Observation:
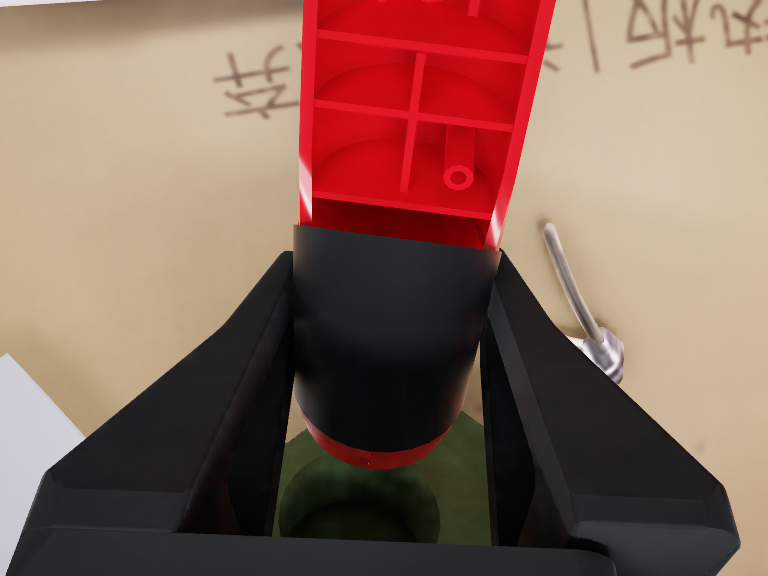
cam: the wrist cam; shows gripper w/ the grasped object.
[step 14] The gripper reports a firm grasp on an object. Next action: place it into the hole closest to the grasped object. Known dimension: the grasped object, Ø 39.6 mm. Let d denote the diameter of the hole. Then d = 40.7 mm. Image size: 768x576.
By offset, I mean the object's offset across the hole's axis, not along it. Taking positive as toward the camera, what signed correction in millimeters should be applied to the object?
+13.1 mm
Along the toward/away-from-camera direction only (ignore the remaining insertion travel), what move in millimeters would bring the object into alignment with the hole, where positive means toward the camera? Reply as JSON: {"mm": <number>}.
{"mm": 13.1}
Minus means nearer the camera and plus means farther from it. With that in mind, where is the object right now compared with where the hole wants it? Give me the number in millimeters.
+13.1 mm
